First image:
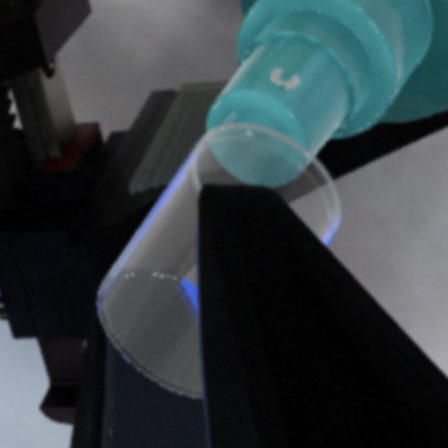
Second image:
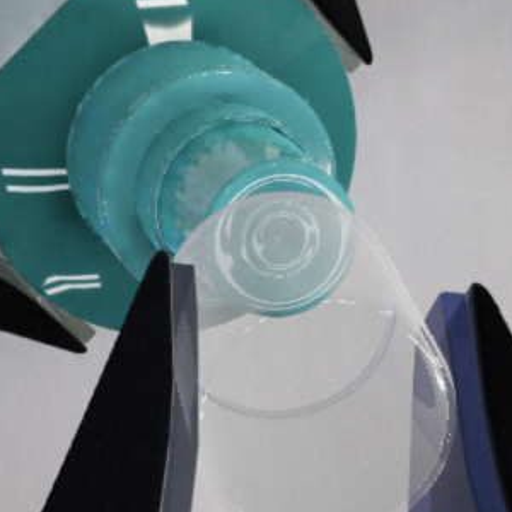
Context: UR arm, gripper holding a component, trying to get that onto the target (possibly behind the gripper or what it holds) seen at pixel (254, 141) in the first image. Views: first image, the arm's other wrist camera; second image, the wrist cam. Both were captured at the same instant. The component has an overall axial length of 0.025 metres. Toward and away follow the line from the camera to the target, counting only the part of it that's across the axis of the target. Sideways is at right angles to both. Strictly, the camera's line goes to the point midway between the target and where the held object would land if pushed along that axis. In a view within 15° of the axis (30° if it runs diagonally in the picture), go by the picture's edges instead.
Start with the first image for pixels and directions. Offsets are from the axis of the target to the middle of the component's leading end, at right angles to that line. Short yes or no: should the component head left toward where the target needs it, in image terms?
Yes

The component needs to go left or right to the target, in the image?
Left

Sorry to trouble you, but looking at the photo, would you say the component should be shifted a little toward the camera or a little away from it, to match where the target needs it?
toward

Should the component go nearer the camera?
Yes

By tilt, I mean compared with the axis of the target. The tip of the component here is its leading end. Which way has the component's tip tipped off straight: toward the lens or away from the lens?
Toward the lens, by 8°.

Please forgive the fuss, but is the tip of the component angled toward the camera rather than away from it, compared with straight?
Yes
